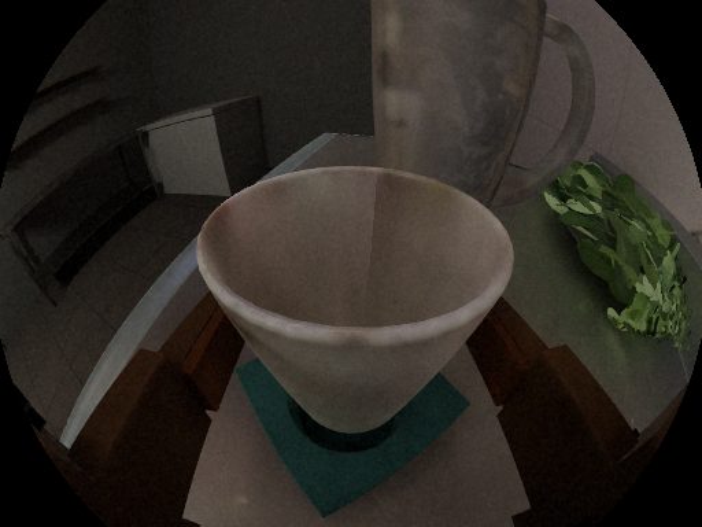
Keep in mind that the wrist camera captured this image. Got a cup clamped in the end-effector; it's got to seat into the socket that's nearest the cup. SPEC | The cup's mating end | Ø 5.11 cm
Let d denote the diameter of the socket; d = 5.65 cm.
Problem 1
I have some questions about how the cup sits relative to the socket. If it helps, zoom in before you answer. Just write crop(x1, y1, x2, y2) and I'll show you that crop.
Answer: crop(120, 127, 520, 527)
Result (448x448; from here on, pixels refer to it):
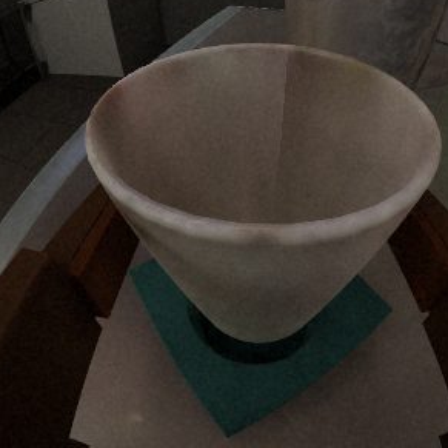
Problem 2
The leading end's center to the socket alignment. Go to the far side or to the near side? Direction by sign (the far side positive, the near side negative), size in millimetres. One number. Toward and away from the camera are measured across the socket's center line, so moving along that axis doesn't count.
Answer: -0.2
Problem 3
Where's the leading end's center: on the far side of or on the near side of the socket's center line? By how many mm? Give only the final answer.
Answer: 0.2 mm to the far side
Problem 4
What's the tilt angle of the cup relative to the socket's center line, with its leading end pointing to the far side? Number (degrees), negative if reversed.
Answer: -6
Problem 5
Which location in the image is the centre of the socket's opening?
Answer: (254, 297)
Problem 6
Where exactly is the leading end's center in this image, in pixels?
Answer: (258, 286)
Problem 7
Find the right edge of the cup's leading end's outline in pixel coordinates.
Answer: (318, 286)
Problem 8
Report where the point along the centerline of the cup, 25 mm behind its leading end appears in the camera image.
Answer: (260, 251)
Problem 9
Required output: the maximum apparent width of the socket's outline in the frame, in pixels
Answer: 136
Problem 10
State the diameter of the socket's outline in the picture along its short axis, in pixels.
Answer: 125
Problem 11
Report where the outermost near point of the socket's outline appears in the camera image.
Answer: (252, 364)
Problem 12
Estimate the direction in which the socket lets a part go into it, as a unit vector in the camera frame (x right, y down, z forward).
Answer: [-0.01, 0.72, 0.69]
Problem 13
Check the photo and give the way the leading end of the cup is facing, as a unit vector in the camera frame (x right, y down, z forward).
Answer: [-0.01, 0.79, 0.61]
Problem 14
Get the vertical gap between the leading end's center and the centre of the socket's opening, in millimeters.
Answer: 14.1
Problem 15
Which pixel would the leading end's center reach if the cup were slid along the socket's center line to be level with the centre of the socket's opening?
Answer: (258, 297)
